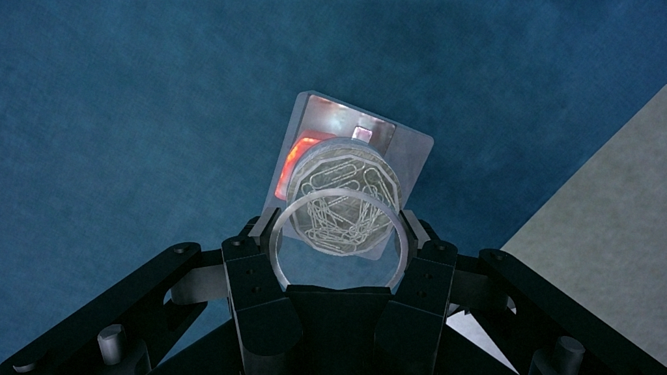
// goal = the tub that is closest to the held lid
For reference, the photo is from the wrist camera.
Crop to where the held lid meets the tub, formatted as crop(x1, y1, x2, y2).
crop(230, 100, 450, 320)
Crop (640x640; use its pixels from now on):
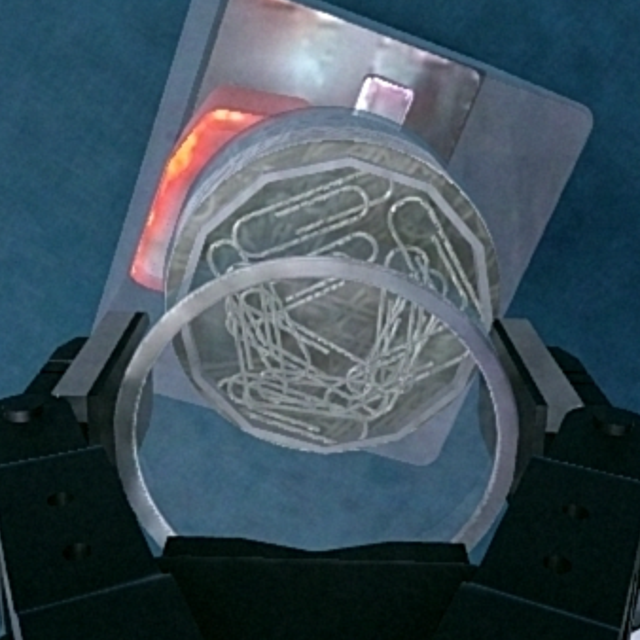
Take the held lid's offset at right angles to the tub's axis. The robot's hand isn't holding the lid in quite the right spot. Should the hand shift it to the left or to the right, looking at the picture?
It should shift it to the right.
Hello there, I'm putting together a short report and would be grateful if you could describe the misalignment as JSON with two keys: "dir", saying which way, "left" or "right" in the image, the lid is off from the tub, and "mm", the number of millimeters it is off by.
{"dir": "left", "mm": 5.7}
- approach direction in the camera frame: [-0.04, -0.32, 0.95]
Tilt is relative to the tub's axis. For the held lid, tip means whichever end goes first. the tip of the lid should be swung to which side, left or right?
left
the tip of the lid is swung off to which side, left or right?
right
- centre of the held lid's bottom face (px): (315, 409)
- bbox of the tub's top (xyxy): [177, 159, 493, 452]
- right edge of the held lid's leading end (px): (502, 387)
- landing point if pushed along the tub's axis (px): (312, 380)
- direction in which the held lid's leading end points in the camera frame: [0.02, -0.33, 0.95]
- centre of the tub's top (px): (335, 315)
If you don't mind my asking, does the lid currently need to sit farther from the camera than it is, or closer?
closer
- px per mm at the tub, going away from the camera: 5.4
